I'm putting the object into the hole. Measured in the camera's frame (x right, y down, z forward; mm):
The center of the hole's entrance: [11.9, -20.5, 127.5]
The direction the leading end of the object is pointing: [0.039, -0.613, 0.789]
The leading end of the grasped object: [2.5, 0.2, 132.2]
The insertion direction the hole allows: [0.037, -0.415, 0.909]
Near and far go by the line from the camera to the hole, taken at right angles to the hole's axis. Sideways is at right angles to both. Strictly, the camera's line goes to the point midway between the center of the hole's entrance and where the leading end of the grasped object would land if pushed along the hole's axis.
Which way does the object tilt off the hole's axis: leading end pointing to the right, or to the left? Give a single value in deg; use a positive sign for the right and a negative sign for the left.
+1
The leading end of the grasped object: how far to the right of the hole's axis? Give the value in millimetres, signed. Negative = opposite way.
-10
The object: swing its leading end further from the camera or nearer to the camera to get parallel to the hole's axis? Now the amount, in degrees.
further, 13 deg
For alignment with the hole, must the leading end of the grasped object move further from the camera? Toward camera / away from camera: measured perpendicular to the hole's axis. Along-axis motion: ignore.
no
